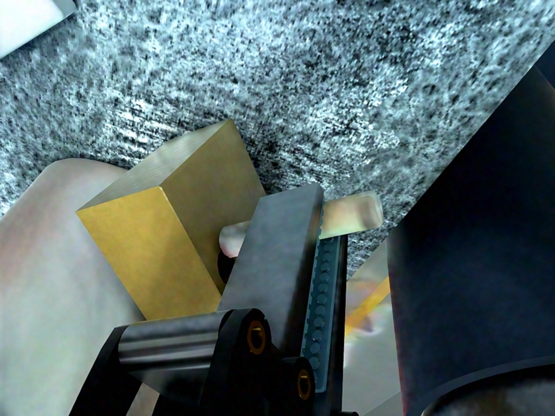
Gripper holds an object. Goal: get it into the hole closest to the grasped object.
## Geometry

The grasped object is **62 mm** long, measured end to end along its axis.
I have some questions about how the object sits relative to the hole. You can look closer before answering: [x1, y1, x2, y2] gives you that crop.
[180, 190, 310, 320]
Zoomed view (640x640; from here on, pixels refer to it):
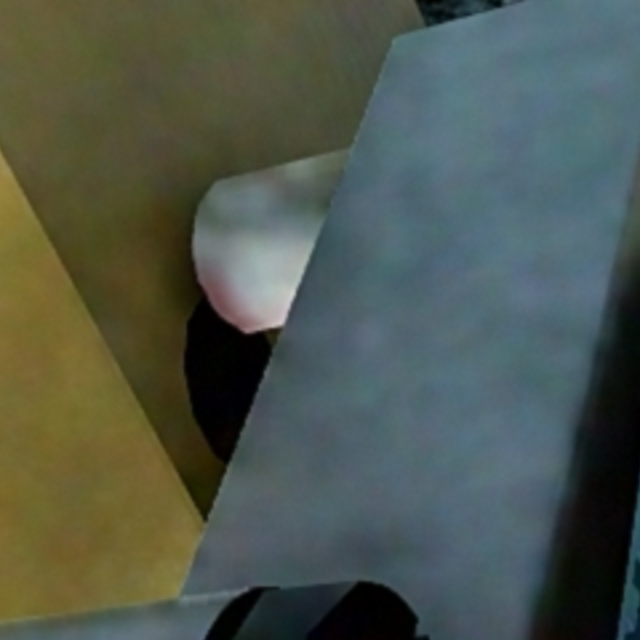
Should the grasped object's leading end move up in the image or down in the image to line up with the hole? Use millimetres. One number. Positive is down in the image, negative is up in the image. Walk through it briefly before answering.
Leading end at (230, 257), hole at (234, 379)
Gap along the axis ≈ 2.0 mm
Pushed straight in, it lands at (208, 262)
Its miss has a component of 119.7 px up in the image
Scale that way ≈ 12.39 px/mm
Offset = 119.7 / 12.39 = 9.7 mm
Answer: 9.7
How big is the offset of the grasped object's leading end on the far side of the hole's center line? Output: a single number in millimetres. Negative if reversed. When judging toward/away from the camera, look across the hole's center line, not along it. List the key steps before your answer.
Leading end at (230, 257), hole at (234, 379)
Gap along the axis ≈ 2.0 mm
Pushed straight in, it lands at (208, 262)
Its miss has a component of 0.9 px toward the camera
Scale that way ≈ 6.15 px/mm
Offset = 0.9 / 6.15 = 0.1 mm
Answer: -0.1
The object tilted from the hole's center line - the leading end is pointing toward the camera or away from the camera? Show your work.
Leading end at (230, 257)
10 mm back along its center line: (333, 234)
If it were straight, that would be at (339, 232)
The difference has a component of 5.6 px toward the camera
At about 5.56 px/mm, that's 5.6 / 5.56 = 1.0 mm
Its tail end leans asin(1.0 / 10) = 6° that way, so its leading end points away from the camera
Answer: Away
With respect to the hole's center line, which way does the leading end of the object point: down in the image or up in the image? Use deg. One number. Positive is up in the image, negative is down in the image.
0
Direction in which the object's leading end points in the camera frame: [-0.87, 0.22, 0.45]
